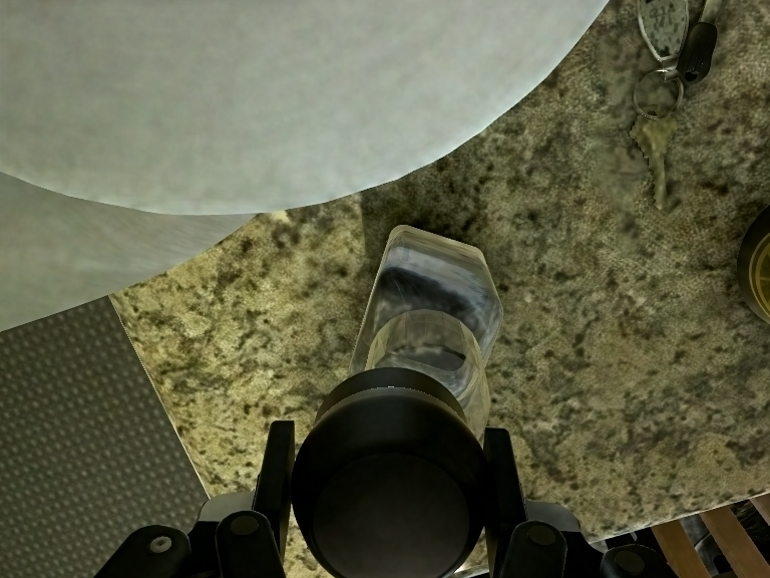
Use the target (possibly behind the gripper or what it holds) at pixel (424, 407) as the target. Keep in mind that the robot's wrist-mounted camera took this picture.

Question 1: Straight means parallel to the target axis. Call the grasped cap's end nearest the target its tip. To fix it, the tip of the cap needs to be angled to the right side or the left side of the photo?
It needs to be angled to the right side.

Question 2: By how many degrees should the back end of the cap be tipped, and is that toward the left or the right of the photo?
3°, toward the left.

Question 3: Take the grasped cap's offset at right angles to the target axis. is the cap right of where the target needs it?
no

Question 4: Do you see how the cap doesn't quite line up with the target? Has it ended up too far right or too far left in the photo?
It's ended up too far left.

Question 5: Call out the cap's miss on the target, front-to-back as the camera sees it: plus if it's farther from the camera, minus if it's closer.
+1 mm
